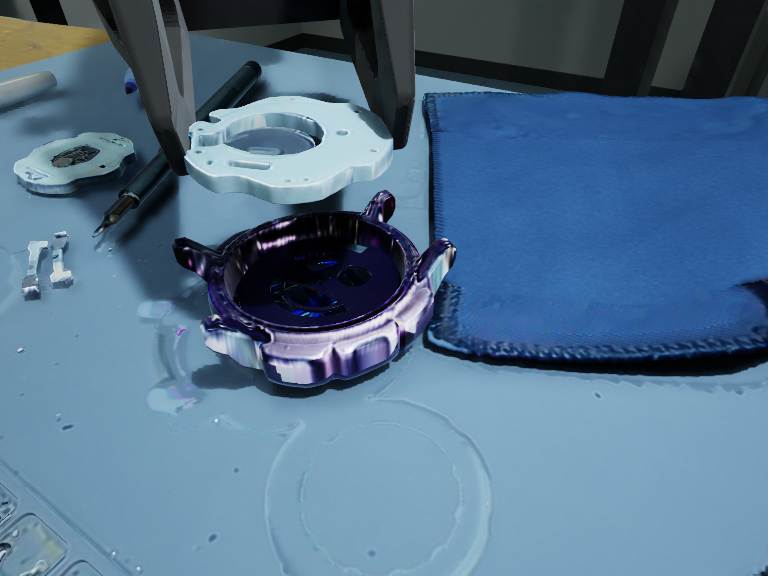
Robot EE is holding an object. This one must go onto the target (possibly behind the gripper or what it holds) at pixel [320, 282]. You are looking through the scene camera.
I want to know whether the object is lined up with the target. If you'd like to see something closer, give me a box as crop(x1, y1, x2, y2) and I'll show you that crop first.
crop(100, 0, 490, 390)
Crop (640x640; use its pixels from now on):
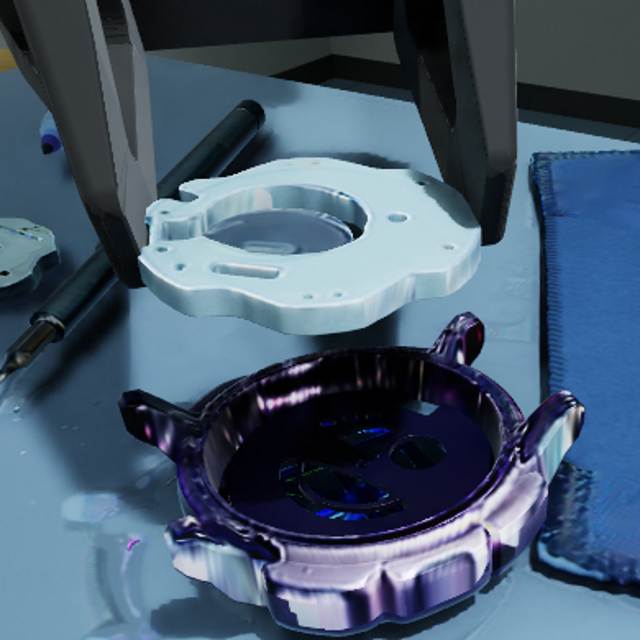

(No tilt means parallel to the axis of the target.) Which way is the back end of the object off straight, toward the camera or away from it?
Toward the camera, by 2°.

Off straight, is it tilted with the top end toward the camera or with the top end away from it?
Top toward

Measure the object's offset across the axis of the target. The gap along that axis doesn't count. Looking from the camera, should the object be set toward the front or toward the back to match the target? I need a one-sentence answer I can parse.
It should be set toward the front.

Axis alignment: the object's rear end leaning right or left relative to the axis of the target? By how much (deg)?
right, 2°
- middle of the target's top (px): (362, 463)
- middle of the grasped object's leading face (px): (314, 246)
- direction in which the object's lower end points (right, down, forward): [-0.03, 0.75, 0.66]
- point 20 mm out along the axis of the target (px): (348, 342)
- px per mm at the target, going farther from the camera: 4.4

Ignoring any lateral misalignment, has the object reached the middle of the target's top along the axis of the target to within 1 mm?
no
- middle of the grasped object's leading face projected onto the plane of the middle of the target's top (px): (342, 460)
